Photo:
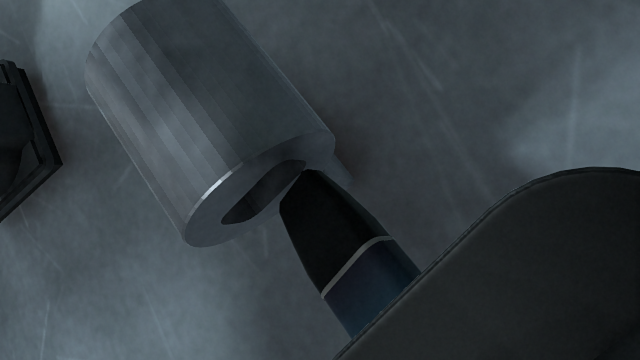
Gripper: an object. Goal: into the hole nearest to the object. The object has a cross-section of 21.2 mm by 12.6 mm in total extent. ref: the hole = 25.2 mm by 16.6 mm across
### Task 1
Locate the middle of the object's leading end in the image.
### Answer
(296, 187)
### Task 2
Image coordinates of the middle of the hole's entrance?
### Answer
(264, 192)
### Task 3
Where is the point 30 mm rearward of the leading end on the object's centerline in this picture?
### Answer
(364, 277)
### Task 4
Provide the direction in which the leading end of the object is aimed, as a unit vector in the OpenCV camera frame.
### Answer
[-0.55, -0.68, 0.49]
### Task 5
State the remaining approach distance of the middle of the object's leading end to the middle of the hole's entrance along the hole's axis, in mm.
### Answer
2.7 mm
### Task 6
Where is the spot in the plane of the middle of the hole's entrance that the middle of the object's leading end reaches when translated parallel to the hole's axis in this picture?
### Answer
(290, 179)
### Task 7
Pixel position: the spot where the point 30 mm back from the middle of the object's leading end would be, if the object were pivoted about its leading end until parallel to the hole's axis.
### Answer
(367, 282)
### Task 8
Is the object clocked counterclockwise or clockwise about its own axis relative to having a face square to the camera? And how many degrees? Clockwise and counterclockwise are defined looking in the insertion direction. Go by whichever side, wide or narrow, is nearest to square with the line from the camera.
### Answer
counterclockwise, 30 degrees
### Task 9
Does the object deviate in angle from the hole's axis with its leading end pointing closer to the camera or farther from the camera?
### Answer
farther
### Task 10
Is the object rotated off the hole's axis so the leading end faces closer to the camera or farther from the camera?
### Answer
farther
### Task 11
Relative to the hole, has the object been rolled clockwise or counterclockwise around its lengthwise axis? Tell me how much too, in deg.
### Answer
counterclockwise, 7 degrees
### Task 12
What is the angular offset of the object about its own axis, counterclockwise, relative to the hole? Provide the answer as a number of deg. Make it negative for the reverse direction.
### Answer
7
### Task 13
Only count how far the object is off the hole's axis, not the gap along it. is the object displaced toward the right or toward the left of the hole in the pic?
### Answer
toward the right
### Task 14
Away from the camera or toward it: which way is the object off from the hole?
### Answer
away
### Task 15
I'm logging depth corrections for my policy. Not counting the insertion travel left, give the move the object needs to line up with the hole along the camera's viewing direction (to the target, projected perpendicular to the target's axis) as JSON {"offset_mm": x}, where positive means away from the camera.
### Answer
{"offset_mm": -3.8}
